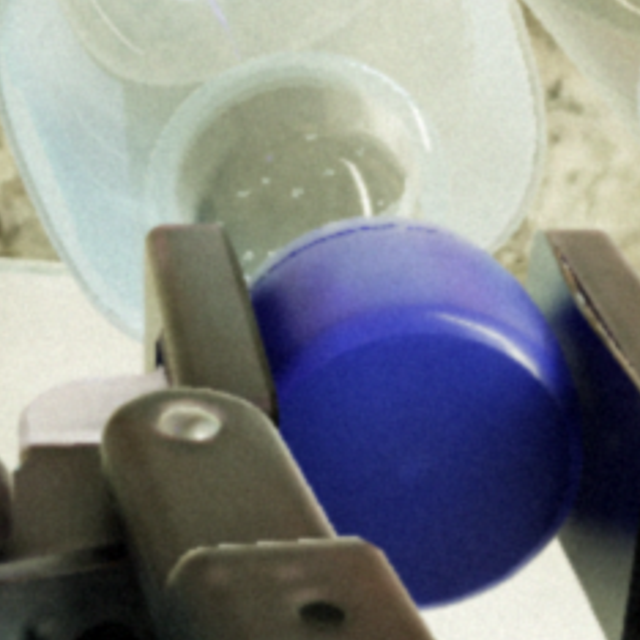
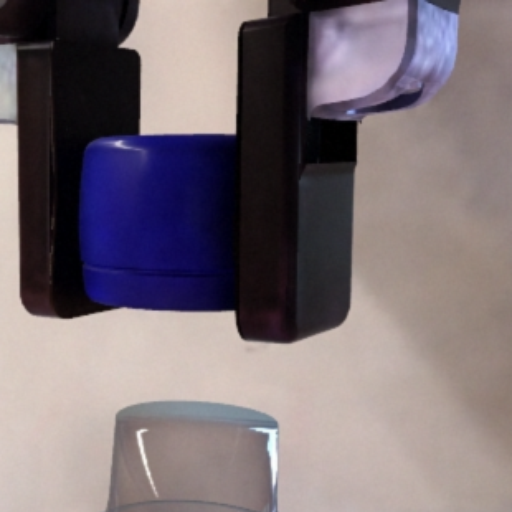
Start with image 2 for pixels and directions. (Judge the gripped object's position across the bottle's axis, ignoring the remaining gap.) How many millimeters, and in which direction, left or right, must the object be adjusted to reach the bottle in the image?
2 mm, right
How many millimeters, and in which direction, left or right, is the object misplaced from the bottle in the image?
2 mm, left
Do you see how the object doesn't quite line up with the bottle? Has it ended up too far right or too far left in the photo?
It's ended up too far left.
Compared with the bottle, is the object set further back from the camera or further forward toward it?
Further back
